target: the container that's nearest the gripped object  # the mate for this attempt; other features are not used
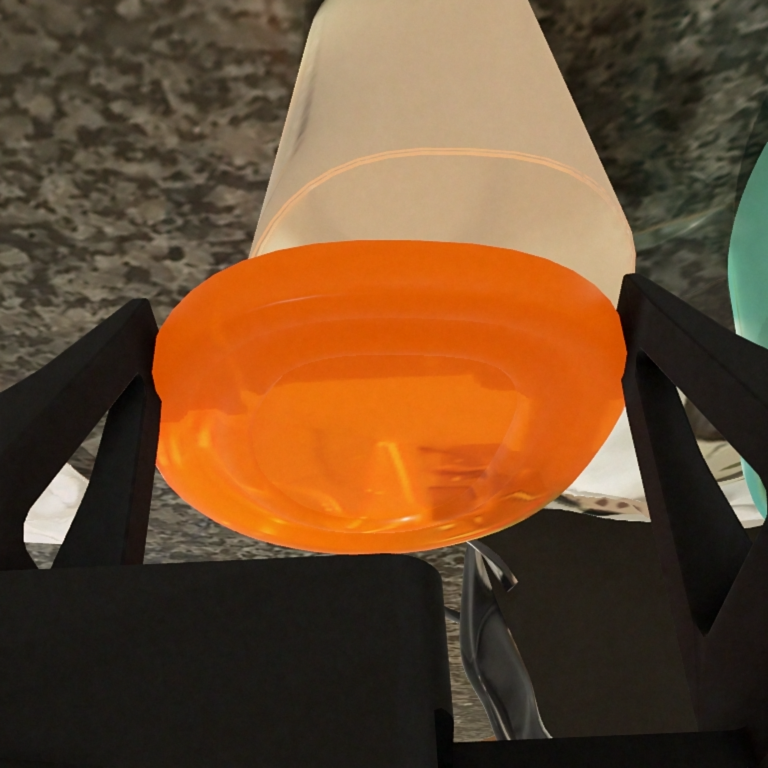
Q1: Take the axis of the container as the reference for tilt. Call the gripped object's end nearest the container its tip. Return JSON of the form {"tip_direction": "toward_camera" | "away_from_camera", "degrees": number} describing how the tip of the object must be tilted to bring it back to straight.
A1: {"tip_direction": "away_from_camera", "degrees": 9}
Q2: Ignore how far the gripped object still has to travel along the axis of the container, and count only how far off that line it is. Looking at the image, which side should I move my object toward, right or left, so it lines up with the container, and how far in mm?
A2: Right, 12.8 mm
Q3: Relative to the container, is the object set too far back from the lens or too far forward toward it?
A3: Too far back from the lens, 0.8 mm.
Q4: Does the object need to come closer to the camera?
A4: Yes.
